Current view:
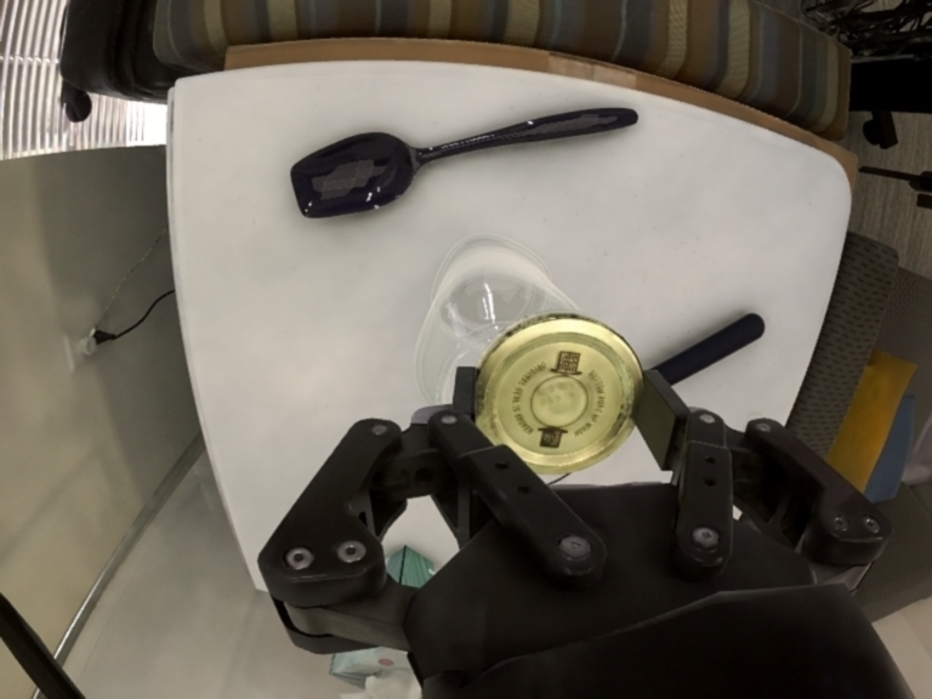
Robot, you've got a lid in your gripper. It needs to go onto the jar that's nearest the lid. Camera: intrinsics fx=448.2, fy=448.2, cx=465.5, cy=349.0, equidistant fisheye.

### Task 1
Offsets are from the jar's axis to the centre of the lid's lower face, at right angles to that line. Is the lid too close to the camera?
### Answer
Yes.
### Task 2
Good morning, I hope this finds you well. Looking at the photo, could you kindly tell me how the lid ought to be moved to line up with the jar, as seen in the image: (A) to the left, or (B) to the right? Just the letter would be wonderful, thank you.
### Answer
A
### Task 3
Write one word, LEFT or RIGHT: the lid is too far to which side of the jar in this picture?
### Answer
RIGHT
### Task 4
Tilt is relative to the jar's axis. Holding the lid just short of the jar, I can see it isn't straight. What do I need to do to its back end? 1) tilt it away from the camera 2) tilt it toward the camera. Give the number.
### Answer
1
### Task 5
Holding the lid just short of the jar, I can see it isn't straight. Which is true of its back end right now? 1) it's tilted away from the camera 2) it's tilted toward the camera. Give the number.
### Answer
2
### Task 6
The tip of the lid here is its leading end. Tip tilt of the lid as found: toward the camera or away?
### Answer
As found, the tip is tilted 3.3° away from the camera.
